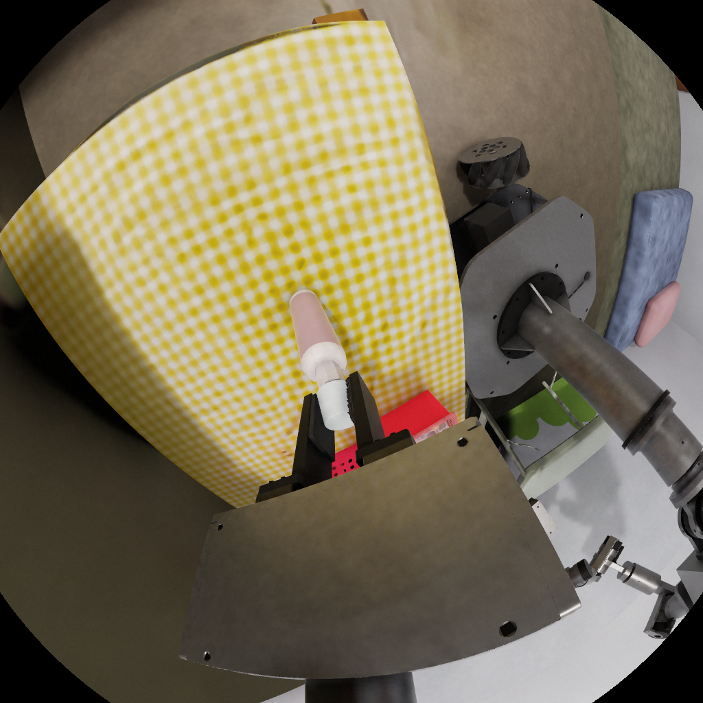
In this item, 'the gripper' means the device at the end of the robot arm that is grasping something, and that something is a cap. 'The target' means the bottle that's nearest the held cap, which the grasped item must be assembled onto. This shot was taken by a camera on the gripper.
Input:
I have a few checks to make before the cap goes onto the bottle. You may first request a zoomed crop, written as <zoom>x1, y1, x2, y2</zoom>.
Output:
<zoom>290, 350, 390, 450</zoom>
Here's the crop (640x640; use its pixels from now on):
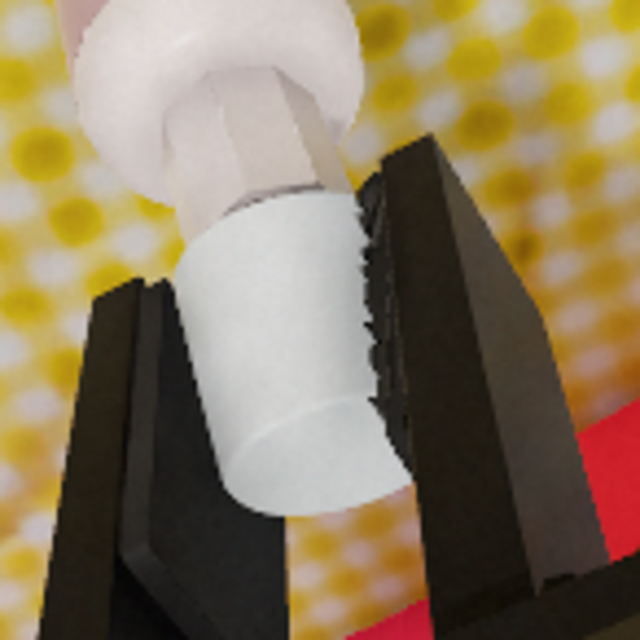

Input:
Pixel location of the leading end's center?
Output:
[285, 259]

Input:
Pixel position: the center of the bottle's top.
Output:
[279, 249]

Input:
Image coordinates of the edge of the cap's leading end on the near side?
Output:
[263, 198]

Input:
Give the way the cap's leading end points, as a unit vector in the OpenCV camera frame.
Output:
[-0.27, -0.74, 0.62]

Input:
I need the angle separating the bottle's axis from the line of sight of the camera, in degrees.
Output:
45°

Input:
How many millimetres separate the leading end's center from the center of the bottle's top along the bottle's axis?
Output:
4.2 mm

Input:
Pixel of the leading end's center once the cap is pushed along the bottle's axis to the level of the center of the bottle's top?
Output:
[276, 234]

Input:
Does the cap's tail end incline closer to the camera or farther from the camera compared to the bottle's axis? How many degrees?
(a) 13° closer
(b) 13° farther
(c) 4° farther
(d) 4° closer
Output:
b

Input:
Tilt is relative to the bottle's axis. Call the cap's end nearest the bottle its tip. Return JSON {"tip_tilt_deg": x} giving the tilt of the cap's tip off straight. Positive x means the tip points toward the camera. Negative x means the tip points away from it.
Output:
{"tip_tilt_deg": 13}

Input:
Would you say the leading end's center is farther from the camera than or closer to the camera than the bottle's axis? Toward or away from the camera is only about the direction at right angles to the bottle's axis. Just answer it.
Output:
Closer

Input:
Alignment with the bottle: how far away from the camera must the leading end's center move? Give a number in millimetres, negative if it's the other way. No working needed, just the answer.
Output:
2.5
